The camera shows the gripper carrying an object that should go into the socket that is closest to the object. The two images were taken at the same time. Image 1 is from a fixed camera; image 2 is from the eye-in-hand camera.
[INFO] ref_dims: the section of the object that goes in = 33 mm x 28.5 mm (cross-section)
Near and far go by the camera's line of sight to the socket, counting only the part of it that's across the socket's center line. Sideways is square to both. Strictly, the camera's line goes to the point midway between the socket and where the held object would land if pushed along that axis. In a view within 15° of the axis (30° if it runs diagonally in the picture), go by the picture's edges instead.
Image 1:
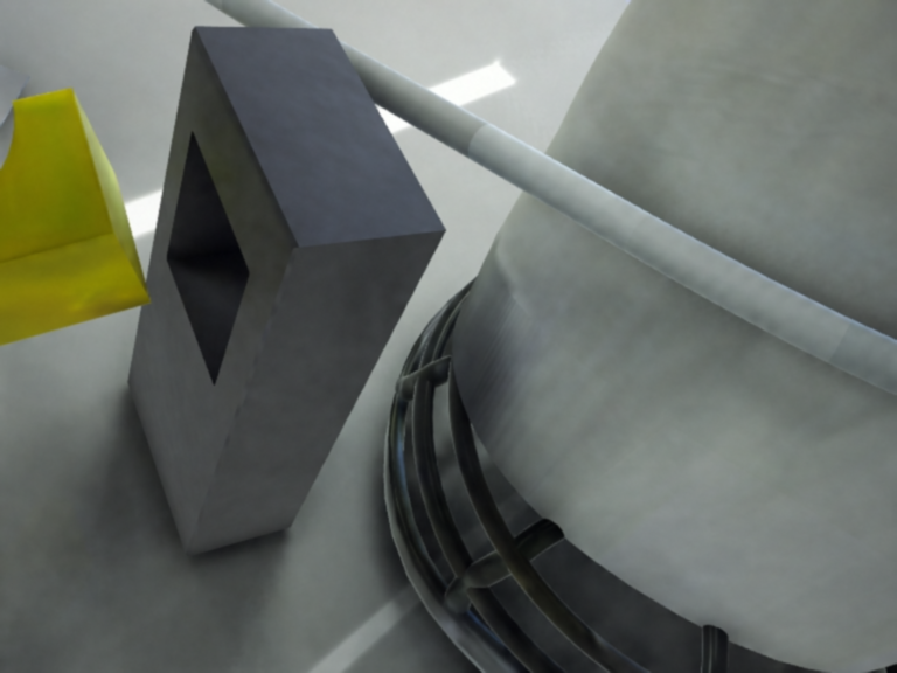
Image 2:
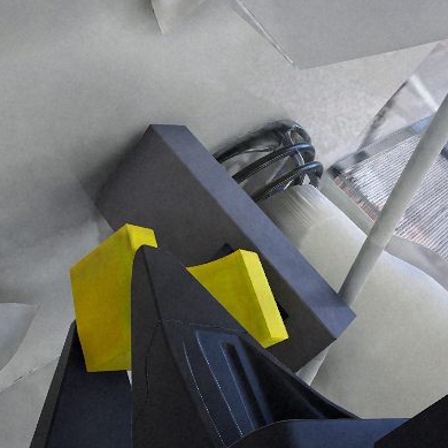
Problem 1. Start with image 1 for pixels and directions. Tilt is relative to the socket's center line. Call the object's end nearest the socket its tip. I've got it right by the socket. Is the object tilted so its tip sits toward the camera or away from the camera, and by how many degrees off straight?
Tip toward the camera, 19°
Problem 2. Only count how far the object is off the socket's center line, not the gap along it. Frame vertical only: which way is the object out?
Toward the top
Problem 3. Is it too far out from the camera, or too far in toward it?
Too far out from the camera, 2.1 mm.
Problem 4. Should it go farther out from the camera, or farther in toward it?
Farther in toward the camera, 2.1 mm.
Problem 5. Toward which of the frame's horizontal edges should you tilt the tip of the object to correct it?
Toward the bottom edge
